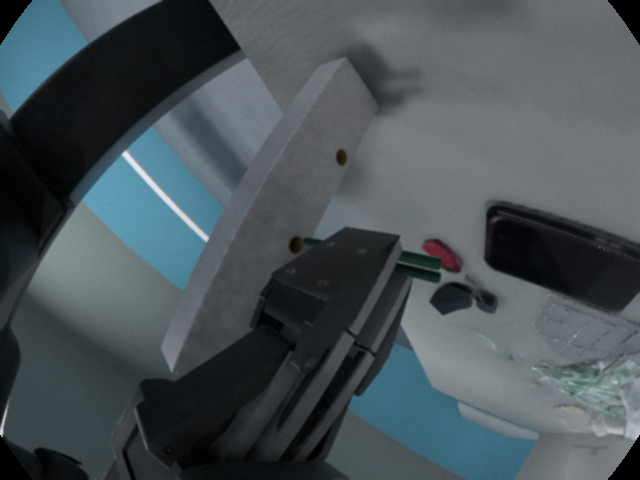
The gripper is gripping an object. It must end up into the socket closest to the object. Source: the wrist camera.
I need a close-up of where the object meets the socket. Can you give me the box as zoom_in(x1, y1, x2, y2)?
zoom_in(260, 190, 360, 290)
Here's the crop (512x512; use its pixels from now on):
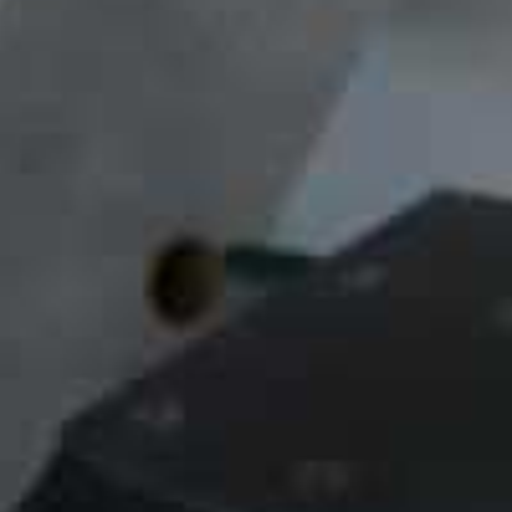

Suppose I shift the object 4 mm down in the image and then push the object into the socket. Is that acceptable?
No. Tilt the object's tail end 4° down in the image, pivoting on its leading end. Then make that move, and slide it straight in.

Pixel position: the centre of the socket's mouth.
x=184, y=282

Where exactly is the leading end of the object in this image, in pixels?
x=232, y=261

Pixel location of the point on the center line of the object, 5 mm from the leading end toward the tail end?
x=264, y=268

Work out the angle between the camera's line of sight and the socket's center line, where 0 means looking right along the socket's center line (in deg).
42°

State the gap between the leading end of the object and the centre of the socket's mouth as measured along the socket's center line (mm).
6 mm

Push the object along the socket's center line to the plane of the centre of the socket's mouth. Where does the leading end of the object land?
x=198, y=249
